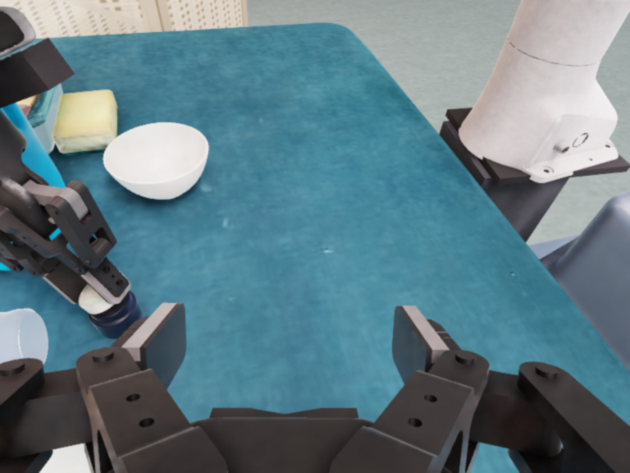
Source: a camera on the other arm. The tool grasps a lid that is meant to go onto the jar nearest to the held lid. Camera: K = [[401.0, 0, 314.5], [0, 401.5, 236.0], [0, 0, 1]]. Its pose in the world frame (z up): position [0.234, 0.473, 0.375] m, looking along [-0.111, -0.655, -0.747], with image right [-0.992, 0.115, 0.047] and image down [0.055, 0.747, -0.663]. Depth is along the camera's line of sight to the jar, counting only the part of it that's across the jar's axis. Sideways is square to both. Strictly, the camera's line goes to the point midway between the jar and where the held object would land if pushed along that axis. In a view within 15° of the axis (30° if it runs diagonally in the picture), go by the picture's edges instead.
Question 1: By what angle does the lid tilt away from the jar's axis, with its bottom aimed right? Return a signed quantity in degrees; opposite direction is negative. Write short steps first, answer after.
Bottom at (107, 294)
10 mm back along its center line: (99, 287)
If it were straight, that would be at (103, 287)
The difference has a component of 3.4 px left
At about 1.36 px/mm, that's 3.4 / 1.36 = 2.5 mm
Its rear end leans asin(2.5 / 10) = 14° that way, so its bottom points right
Answer: 14
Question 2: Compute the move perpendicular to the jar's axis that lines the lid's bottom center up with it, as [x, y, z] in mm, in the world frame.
[3.0, -1.0, 0.0]
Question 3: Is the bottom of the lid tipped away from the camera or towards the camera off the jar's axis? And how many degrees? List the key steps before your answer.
If it were straight, the lid would be seen about 40° from end-on
It's seen about 61° from end-on
Its rear end leans 61 - 40 = 21° away from the camera, so its bottom points towards the camera
Answer: Towards, 21 deg
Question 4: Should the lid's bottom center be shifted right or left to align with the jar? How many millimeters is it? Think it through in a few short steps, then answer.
Bottom at (107, 294), jar at (108, 300)
Gap along the axis ≈ 9.8 mm
Pushed straight on, it lands at (111, 300)
Its miss has a component of 2.5 px right
Scale that way ≈ 1.3 px/mm
Offset = 2.5 / 1.3 = 1.9 mm
Answer: Left, 1.9 mm
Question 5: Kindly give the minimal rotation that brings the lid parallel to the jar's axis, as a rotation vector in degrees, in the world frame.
[-8, -23, 0]
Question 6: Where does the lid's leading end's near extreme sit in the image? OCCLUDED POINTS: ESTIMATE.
(112, 306)
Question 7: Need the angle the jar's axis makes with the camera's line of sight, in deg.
40 deg
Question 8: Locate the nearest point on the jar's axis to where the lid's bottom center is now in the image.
(104, 293)
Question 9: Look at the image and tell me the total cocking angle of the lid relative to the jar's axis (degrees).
25 deg
